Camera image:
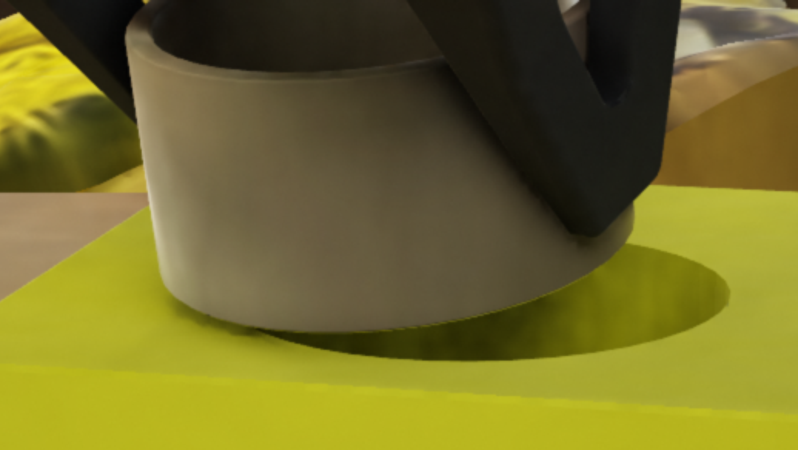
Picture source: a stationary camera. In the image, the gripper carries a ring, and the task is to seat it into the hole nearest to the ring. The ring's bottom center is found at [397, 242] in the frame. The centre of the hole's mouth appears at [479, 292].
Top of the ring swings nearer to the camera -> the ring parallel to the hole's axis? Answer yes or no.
no
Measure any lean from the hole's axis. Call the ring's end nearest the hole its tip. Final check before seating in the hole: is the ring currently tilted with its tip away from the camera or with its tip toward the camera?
It is tilted with its tip 6.5° away from the camera.
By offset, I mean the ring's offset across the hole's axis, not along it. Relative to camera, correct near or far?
Near
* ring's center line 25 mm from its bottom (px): [372, 37]
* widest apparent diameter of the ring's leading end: 476 px
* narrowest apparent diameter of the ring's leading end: 165 px
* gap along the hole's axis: 5.5 mm
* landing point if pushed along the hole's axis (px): [398, 288]
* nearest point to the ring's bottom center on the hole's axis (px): [478, 246]
